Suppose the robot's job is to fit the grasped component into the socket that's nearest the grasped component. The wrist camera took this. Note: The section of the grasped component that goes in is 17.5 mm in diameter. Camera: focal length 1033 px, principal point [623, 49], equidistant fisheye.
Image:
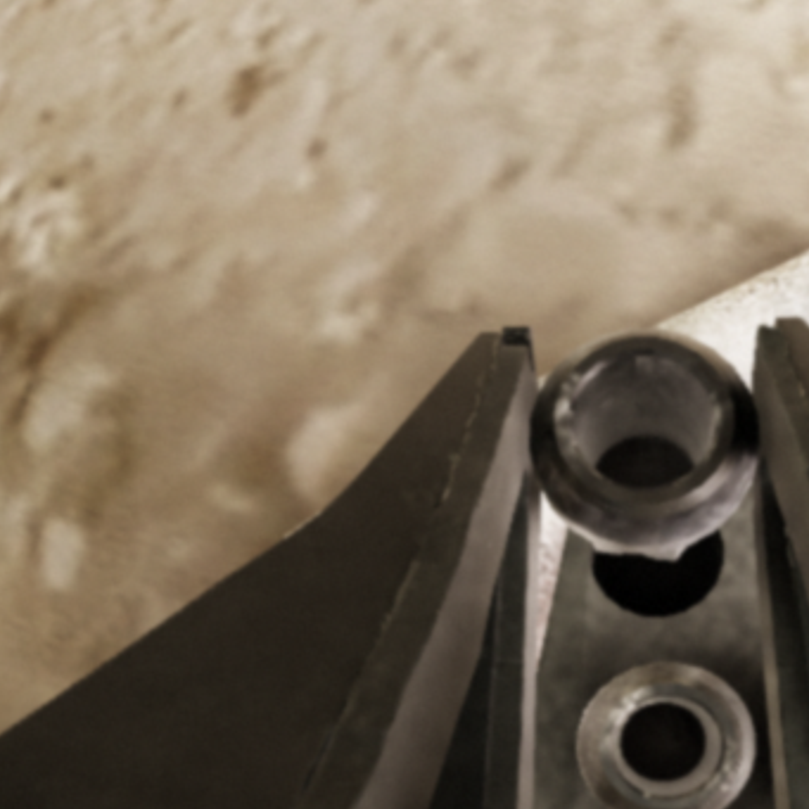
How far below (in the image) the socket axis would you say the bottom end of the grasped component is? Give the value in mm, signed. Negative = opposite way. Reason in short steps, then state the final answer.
Bottom at [644, 493], socket at [656, 552]
Gap along the axis ≈ 27.8 mm
Pushed straight in, it lands at [641, 536]
Its miss has a component of 16.0 px up in the image
Scale that way ≈ 6.91 px/mm
Offset = 16.0 / 6.91 = 2.3 mm
Final answer: -2.3
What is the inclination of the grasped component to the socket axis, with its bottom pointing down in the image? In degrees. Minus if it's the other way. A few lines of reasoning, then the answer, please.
Bottom at [644, 493]
20 mm back along its center line: [644, 444]
If it were straight, that would be at [647, 447]
The difference has a component of 3.0 px up in the image
At about 9.87 px/mm, that's 3.0 / 9.87 = 0.3 mm
Its top leans asin(0.3 / 20) = 1° that way, so its bottom points down in the image
Final answer: 1
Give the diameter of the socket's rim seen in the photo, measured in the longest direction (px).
135
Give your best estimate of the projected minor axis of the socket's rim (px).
126
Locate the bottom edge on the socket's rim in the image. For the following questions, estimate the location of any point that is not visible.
[657, 617]
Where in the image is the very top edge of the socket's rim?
[655, 489]
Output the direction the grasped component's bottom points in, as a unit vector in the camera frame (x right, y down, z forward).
[0.02, 0.62, 0.78]
